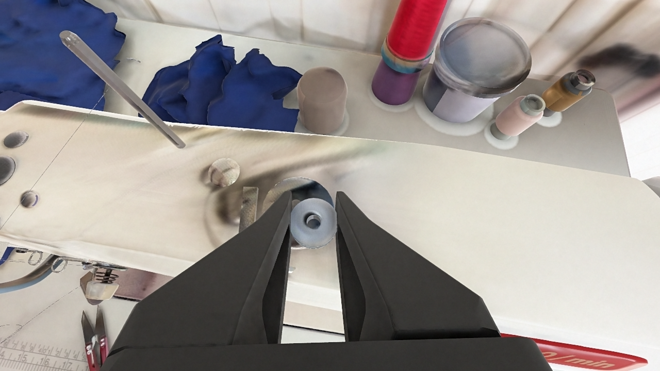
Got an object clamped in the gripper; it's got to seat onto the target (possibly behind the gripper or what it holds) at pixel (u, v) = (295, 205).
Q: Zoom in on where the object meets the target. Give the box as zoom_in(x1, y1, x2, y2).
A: zoom_in(250, 190, 350, 290)
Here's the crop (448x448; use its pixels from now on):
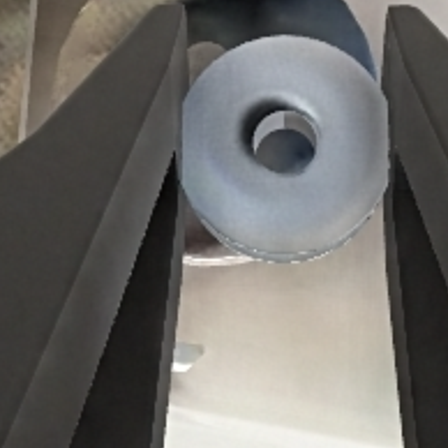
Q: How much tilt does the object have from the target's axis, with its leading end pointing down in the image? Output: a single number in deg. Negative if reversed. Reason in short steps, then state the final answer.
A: Leading end at (285, 157)
10 mm back along its center line: (285, 138)
If it were straight, that would be at (283, 138)
The difference has a component of 0.0 px down in the image
At about 10.59 px/mm, that's 0.0 / 10.59 = 0.0 mm
Its rear end leans asin(0.0 / 10) = 0° that way
Final answer: 0
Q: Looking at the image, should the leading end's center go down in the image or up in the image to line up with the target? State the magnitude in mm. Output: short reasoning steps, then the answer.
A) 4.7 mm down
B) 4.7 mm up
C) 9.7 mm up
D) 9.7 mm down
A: Leading end at (285, 157), target at (205, 67)
Gap along the axis ≈ 1.6 mm
Pushed straight on, it lands at (285, 160)
Its miss has a component of 92.4 px down in the image
Scale that way ≈ 9.51 px/mm
Offset = 92.4 / 9.51 = 9.7 mm
Final answer: C
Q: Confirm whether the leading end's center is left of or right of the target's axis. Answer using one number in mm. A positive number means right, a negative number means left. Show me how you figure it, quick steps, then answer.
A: Leading end at (285, 157), target at (205, 67)
Gap along the axis ≈ 1.6 mm
Pushed straight on, it lands at (285, 160)
Its miss has a component of 82.6 px right
Scale that way ≈ 9.69 px/mm
Offset = 82.6 / 9.69 = 8.5 mm
Final answer: +8.5
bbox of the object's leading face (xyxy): [181, 58, 387, 263]
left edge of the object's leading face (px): (181, 156)
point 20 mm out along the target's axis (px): (187, 11)
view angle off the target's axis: 15°
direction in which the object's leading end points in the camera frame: [-0.06, 0.32, 0.95]
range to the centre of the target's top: 13.0 cm
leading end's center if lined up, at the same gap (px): (204, 63)
